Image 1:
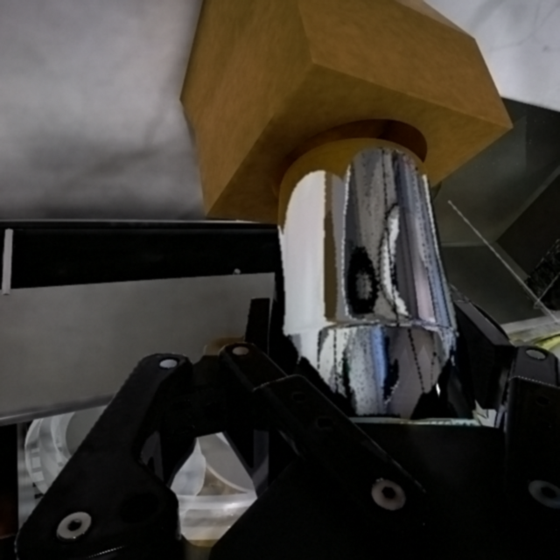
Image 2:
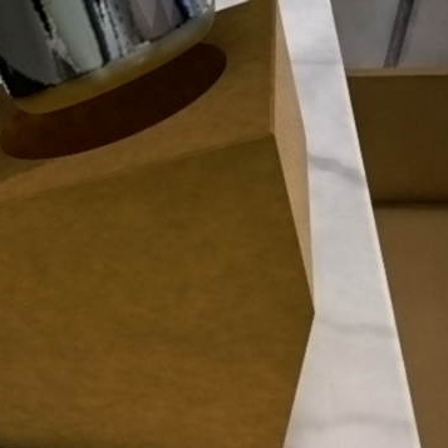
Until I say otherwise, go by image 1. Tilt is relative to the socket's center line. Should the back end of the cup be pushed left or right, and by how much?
Right, 10°
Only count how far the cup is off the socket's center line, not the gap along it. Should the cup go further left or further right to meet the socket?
left
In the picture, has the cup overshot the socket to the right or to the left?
It has overshot to the right.
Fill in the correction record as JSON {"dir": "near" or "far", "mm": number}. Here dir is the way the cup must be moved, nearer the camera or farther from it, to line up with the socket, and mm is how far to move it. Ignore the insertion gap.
{"dir": "far", "mm": 5}
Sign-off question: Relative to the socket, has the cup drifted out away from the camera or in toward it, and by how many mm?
In toward the camera, 5 mm
